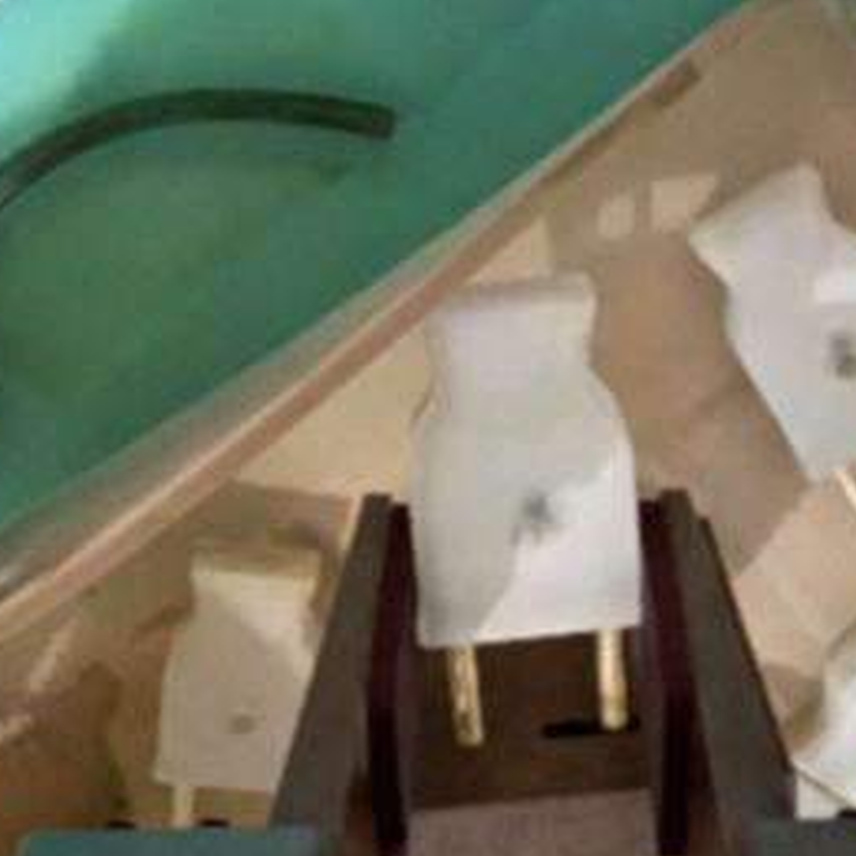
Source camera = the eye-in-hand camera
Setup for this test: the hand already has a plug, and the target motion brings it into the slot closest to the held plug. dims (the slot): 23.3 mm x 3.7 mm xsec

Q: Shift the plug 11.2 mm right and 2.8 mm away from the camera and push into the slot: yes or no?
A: Yes. It's already straight, so go ahead.
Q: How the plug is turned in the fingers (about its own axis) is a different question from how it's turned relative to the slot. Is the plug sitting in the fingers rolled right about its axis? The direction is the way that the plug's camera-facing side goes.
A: yes
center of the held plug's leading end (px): (542, 732)
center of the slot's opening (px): (625, 724)
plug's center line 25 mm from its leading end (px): (525, 564)
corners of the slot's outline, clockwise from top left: (539, 724), (709, 708), (713, 723), (540, 740)
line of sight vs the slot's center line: 56°
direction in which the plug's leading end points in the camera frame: [0.09, 0.89, 0.45]
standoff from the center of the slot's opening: 1.7 mm
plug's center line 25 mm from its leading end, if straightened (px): (526, 566)
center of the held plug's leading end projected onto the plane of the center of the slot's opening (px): (543, 742)
